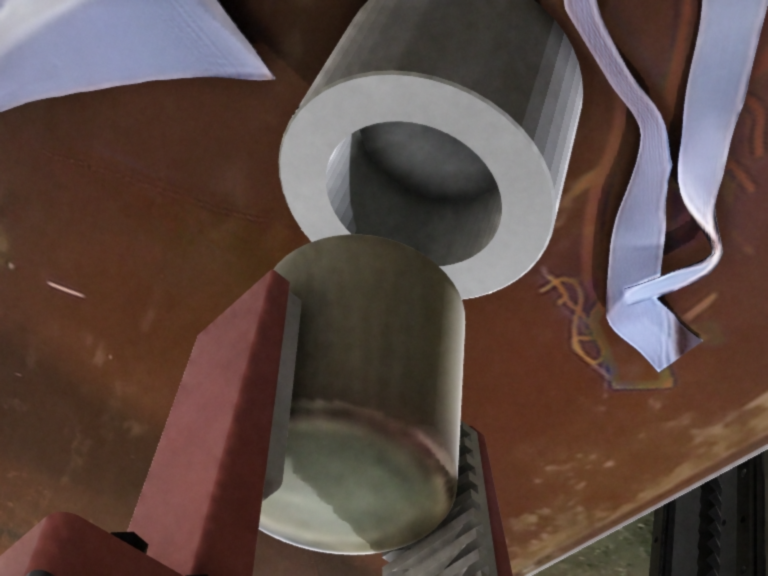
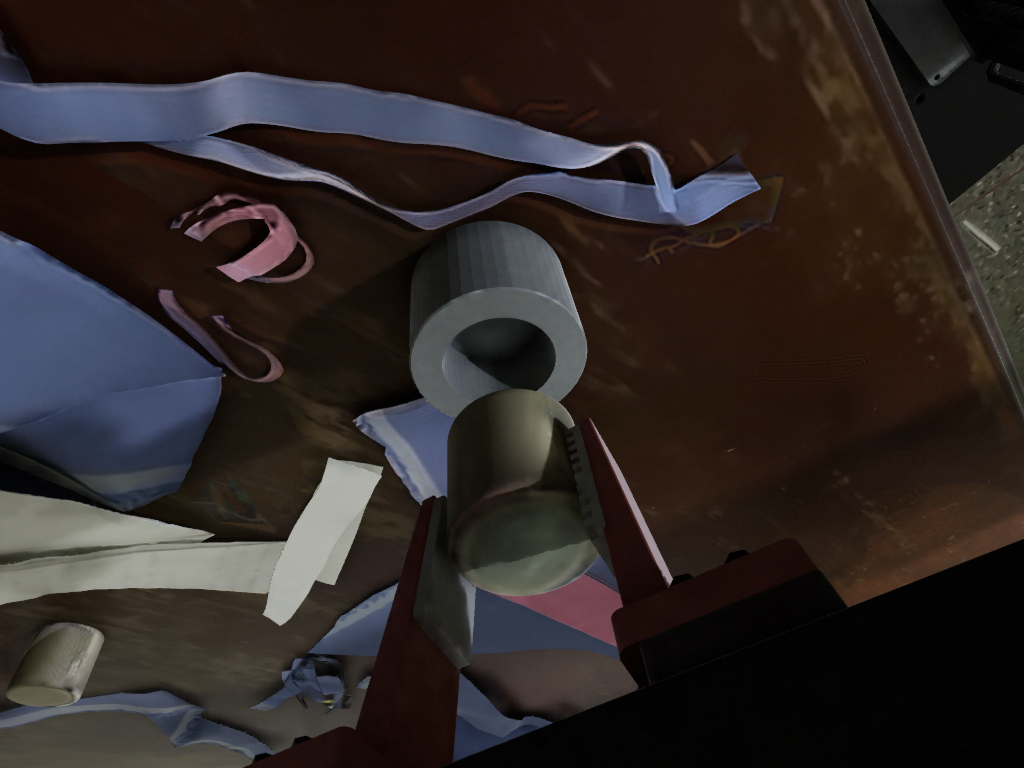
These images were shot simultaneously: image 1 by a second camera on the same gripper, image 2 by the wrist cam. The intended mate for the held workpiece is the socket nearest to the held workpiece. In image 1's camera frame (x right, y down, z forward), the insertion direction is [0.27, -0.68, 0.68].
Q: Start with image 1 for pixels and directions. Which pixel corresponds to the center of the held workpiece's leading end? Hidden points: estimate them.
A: (363, 310)
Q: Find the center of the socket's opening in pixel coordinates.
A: (412, 198)
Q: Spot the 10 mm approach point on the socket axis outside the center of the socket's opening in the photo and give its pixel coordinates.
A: (399, 228)
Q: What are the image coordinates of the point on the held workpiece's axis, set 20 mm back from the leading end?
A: (350, 388)
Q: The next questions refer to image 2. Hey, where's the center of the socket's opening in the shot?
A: (499, 363)
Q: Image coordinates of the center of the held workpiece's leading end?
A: (511, 440)
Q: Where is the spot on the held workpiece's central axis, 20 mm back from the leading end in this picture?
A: (518, 485)
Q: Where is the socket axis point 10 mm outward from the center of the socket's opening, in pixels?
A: (502, 383)
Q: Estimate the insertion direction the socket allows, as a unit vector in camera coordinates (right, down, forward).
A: [-0.12, -0.68, 0.73]
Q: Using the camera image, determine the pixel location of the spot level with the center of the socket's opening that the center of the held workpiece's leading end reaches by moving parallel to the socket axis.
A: (500, 364)
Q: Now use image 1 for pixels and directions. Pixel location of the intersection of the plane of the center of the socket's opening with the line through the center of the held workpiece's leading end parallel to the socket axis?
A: (410, 199)
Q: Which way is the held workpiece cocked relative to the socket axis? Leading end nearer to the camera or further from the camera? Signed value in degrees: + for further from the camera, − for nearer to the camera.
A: 7
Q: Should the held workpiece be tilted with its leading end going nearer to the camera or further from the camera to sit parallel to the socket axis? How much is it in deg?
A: 7° nearer
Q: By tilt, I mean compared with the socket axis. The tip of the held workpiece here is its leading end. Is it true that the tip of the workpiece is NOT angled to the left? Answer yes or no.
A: no
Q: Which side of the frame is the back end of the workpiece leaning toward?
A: Right
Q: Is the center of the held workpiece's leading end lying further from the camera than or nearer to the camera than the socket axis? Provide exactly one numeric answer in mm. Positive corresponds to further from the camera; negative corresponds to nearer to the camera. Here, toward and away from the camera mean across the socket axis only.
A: 0
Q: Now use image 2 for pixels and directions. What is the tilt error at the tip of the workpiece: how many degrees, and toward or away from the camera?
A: 11° away from the camera
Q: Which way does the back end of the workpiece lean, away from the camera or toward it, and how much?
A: Toward the camera, 11 degrees.
